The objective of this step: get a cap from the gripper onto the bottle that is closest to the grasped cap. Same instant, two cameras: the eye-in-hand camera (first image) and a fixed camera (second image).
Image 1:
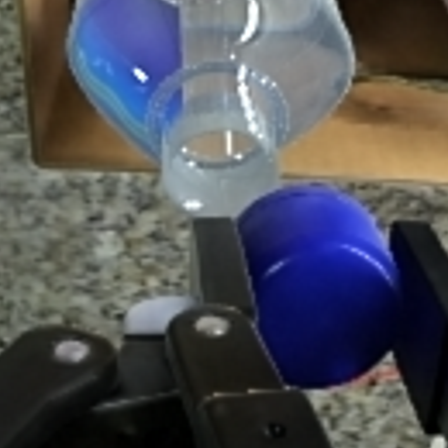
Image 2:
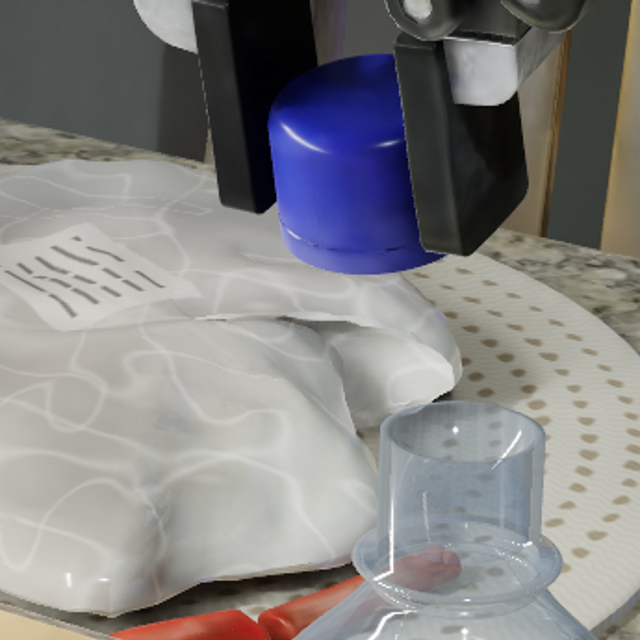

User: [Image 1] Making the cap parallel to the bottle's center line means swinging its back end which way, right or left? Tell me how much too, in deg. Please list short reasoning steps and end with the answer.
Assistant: Leading end at (301, 261)
20 mm back along its center line: (320, 316)
If it were straight, that would be at (313, 337)
The difference has a component of 8.3 px right
At about 5.96 px/mm, that's 8.3 / 5.96 = 1.4 mm
Its back end leans asin(1.4 / 20) = 4° that way, so its leading end points left
So: 4 degrees left
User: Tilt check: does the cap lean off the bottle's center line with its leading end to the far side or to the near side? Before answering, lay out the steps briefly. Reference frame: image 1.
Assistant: If it were straight, the cap would be seen about 41° from end-on
It's seen about 29° from end-on
Its back end leans 41 - 29 = 12° to the near side, so its leading end points to the far side
So: Far side
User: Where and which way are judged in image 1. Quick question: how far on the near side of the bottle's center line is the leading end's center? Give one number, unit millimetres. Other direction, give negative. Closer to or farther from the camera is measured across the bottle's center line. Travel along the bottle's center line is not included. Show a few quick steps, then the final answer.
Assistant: Image 1: leading end at (301, 261), bottle at (221, 175)
Image 2: leading end at (382, 223), bottle at (463, 432)
Let g be the gap along the axis, d the offset away from image 1's camera, and s the offset to the right in image 1
s ≈ 13.7 mm
In image 1 it looks 16.7 mm out along the axis: 0.57 g + 0.82 d - 0.05 s = 16.7
In image 2 it looks 30.9 mm out along the axis: 0.92 g + 0.36 d + 0.12 s = 30.9
Solving: g = 32.3 mm, d = -1.2 mm
So: 1.2
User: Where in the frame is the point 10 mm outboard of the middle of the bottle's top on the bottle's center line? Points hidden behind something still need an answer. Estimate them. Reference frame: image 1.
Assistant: (223, 203)
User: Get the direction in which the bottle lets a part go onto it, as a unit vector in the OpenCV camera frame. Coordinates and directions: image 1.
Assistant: [0.03, -0.71, 0.71]
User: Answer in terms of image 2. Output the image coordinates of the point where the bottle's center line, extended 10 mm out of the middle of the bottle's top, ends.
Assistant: (465, 371)
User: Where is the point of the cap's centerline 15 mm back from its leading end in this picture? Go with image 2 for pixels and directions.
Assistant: (371, 136)
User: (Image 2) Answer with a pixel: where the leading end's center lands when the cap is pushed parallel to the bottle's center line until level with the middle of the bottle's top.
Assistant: (375, 421)
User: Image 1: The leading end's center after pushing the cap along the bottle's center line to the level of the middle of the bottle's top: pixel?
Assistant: (285, 162)
